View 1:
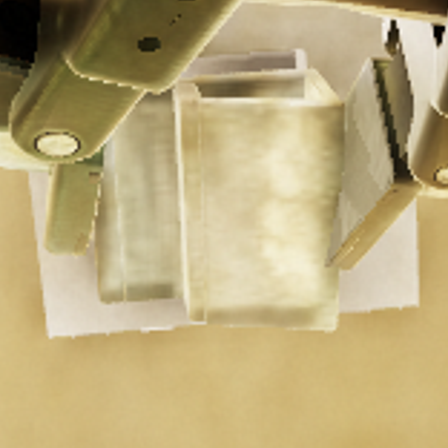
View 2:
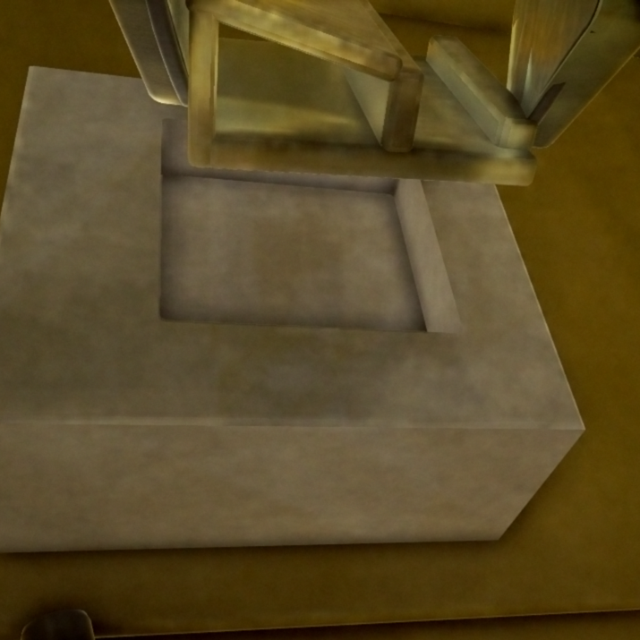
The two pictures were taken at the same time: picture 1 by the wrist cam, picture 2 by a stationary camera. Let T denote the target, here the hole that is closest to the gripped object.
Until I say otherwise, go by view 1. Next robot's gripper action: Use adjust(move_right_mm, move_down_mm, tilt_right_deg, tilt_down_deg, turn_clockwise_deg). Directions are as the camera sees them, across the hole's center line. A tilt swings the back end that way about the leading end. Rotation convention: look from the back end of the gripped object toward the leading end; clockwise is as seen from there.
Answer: adjust(2.1, -0.9, -5, -15, -1)
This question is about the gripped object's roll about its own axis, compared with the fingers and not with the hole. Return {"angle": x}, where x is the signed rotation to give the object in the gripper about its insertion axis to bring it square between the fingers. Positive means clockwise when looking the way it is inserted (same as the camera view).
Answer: {"angle": 9.6}
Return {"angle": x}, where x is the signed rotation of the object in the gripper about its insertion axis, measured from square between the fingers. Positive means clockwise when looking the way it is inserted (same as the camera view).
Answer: {"angle": -9.6}
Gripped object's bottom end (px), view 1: [203, 185]
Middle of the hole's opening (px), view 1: [207, 167]
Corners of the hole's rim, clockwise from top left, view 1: [88, 68], [304, 49], [319, 264], [111, 282]
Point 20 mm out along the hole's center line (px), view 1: [215, 182]
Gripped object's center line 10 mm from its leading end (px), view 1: [211, 210]
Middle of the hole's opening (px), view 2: [303, 218]
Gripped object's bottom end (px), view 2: [341, 117]
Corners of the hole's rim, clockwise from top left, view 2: [161, 117], [410, 143], [464, 333], [158, 320]
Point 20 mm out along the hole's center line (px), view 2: [328, 109]
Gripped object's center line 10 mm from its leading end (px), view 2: [350, 43]
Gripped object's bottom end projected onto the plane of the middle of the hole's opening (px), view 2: [316, 217]
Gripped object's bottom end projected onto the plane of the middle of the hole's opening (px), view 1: [197, 171]
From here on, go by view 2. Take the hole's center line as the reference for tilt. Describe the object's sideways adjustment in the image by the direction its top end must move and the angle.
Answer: Right, 6.8°
